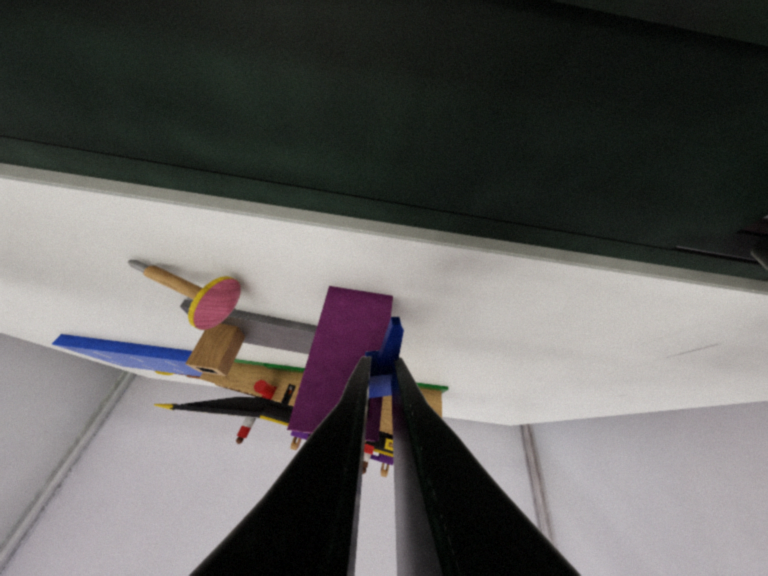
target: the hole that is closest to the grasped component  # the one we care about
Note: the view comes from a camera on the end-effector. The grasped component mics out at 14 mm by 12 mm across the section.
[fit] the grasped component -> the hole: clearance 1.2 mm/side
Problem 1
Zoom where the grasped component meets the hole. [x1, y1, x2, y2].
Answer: [320, 320, 450, 450]
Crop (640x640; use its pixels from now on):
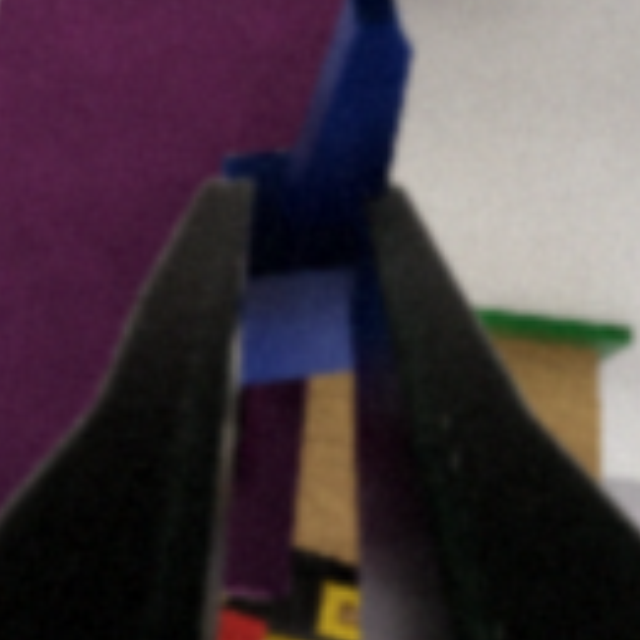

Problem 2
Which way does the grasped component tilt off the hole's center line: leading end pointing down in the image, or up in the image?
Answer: Down

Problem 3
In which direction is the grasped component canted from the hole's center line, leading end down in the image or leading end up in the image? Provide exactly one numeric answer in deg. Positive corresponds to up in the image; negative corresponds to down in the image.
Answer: -10

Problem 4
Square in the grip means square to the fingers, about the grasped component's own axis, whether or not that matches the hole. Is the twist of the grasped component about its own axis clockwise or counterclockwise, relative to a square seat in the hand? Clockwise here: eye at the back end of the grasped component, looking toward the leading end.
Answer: Counterclockwise

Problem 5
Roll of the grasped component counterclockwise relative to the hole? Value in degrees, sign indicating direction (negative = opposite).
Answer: 13

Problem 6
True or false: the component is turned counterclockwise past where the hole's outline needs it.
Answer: True

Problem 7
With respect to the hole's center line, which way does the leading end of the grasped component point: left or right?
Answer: Right

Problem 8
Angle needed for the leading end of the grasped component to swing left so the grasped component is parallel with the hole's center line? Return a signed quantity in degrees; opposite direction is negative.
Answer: 4

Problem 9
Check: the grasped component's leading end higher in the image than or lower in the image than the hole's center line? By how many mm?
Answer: Higher, 6.6 mm

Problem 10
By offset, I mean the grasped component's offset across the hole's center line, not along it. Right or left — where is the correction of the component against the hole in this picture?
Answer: Left

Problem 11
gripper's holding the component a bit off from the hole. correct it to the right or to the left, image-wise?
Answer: to the left
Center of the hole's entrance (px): [189, 400]
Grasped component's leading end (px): [295, 320]
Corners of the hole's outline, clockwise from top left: [129, 322], [269, 341], [252, 483], [102, 463]
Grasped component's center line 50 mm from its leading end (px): [313, 69]
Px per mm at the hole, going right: 9.0
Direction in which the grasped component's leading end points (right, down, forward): [-0.04, 0.69, 0.73]

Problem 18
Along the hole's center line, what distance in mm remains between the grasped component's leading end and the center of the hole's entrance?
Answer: Unclear when looking along the axis: about 6 to 21 mm. A look from the side would settle it.
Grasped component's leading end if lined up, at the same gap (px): [191, 386]
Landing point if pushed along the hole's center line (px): [285, 338]
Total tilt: 11°
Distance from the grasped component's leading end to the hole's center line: 12.6 mm
